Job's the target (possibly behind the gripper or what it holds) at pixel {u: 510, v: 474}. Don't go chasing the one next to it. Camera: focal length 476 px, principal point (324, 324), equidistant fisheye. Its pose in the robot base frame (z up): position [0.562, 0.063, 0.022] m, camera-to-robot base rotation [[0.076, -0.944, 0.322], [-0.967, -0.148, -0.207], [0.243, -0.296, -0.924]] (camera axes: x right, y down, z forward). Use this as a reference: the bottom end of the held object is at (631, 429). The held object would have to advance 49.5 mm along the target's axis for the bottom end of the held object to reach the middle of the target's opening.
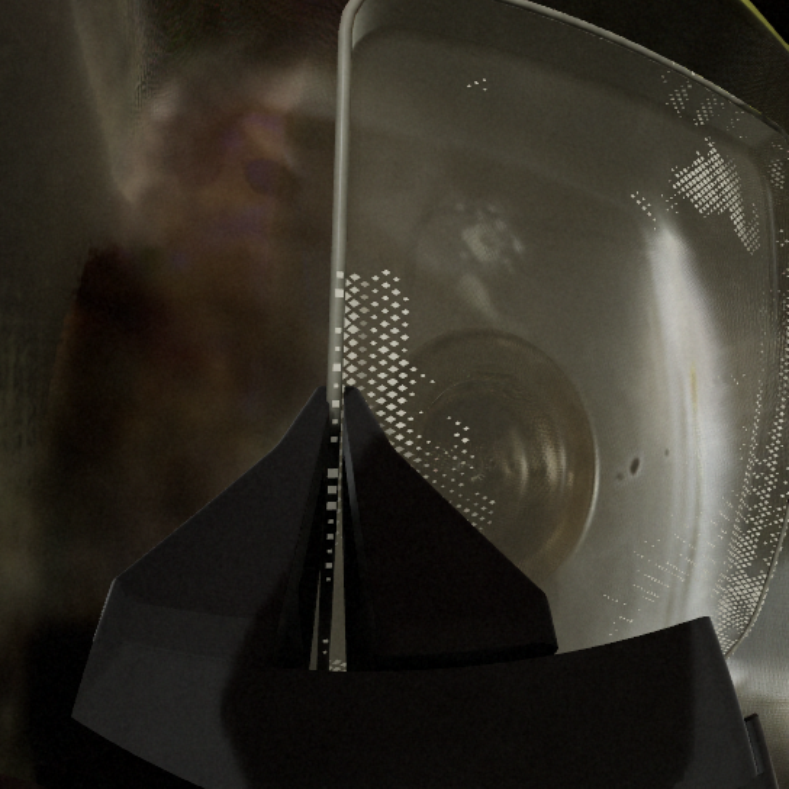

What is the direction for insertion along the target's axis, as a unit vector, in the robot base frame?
[0.00, 0.00, -1.00]

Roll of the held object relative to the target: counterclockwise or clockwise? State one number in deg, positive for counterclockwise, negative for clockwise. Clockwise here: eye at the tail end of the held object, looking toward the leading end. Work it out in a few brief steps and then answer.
Across its leading end, its midline runs from (566, 694) to (625, 97)
Matched to the target, that would run from (544, 701) to (646, 106)
So it's rolled about 6° counterclockwise
Answer: 6

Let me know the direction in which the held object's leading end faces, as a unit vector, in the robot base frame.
[0.32, -0.05, -0.94]

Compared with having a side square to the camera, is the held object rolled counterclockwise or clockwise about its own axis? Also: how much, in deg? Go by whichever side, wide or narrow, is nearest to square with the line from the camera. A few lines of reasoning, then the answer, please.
Across its leading end, its midline runs from (566, 694) to (625, 97)
Square to the camera, that would run from (506, 708) to (678, 127)
So it's rolled about 15° counterclockwise
Answer: counterclockwise, 15°

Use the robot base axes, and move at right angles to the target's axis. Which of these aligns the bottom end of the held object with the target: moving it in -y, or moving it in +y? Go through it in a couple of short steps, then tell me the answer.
Move down in the image ≈ 11.5 mm, along [-1.00, -0.09, 0.00]
Move away from the camera ≈ -21.3 mm, along [0.09, -1.00, 0.00]
y: 11.5 × -0.09 + -21.3 × -1.0 = 20.3 mm
Answer: +y

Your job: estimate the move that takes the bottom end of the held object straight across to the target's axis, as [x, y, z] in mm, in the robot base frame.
[-13.5, 20.1, 0.0]

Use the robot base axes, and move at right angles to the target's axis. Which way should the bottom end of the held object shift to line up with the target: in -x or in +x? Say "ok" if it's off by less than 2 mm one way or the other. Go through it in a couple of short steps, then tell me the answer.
Move down in the image ≈ 11.5 mm, along [-1.00, -0.09, 0.00]
Move away from the camera ≈ -21.3 mm, along [0.09, -1.00, 0.00]
x: 11.5 × -1.0 + -21.3 × 0.09 = -13.4 mm
Answer: -x

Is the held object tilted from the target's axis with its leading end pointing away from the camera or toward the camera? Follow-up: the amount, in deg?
away, 5°

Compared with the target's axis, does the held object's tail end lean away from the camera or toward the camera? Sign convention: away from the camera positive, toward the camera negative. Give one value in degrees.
-5

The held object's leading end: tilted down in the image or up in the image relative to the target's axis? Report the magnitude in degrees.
up, 19°

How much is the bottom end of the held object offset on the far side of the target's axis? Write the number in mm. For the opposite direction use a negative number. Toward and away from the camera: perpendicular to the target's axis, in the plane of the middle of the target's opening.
21.3

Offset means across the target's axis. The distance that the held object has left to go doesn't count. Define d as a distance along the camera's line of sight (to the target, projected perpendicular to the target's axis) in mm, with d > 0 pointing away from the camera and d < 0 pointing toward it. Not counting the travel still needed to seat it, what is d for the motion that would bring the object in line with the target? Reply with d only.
-21.3

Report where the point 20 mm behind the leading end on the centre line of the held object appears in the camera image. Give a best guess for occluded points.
(671, 441)

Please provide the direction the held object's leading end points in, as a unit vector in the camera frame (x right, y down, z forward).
[-0.16, -0.02, 0.99]

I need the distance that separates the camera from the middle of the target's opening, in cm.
20.5 cm

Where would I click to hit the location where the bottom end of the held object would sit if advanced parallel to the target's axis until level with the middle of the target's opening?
(547, 443)

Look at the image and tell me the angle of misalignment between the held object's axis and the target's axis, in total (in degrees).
19°
